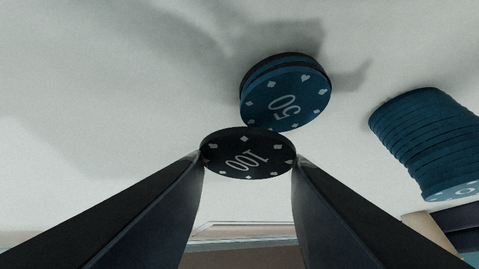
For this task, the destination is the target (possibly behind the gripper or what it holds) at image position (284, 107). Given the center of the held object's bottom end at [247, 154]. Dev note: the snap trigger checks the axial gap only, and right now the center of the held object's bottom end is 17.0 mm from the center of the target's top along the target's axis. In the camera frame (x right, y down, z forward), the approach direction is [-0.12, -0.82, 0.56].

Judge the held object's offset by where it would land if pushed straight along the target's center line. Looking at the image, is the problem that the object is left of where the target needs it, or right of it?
It's left of it.

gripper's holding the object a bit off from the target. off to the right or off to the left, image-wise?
to the left

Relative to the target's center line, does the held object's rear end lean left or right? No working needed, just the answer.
left

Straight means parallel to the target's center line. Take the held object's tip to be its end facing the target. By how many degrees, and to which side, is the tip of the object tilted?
9.9° to the right

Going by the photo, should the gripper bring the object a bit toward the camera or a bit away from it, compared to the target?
A bit toward the camera, 2.2 mm.

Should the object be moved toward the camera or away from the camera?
toward the camera

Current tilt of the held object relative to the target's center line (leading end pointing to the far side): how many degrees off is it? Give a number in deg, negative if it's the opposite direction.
+2.5
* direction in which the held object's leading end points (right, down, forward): [0.06, -0.83, 0.56]
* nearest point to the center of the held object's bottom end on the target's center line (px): [295, 141]
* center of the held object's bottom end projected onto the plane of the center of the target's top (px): [241, 121]
